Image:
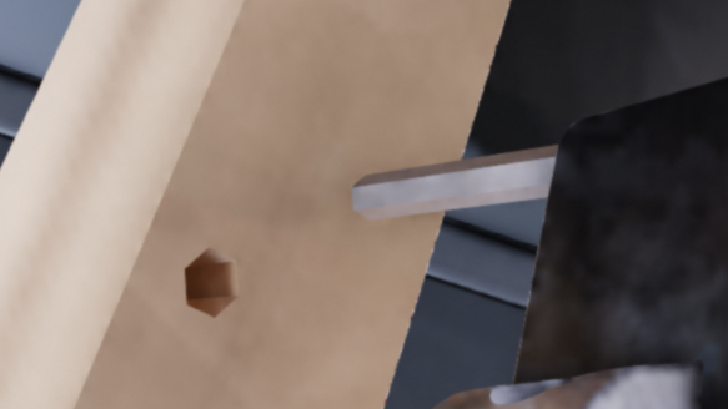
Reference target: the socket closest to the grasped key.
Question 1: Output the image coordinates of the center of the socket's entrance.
[211, 282]
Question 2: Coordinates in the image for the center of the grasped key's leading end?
[367, 197]
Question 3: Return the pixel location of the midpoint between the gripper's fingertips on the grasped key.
[720, 134]
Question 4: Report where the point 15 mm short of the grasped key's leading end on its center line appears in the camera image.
[475, 182]
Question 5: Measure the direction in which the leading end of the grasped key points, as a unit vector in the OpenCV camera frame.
[-0.76, 0.17, 0.62]
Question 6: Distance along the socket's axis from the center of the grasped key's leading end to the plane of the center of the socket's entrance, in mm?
32 mm
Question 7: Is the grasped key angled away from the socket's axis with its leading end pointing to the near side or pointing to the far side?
Near side
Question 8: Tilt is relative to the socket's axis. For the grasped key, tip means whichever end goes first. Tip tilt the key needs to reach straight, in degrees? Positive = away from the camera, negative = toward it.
+3°
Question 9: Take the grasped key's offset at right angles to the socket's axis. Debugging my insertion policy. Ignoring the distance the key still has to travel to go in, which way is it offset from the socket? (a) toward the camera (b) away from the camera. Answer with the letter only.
a
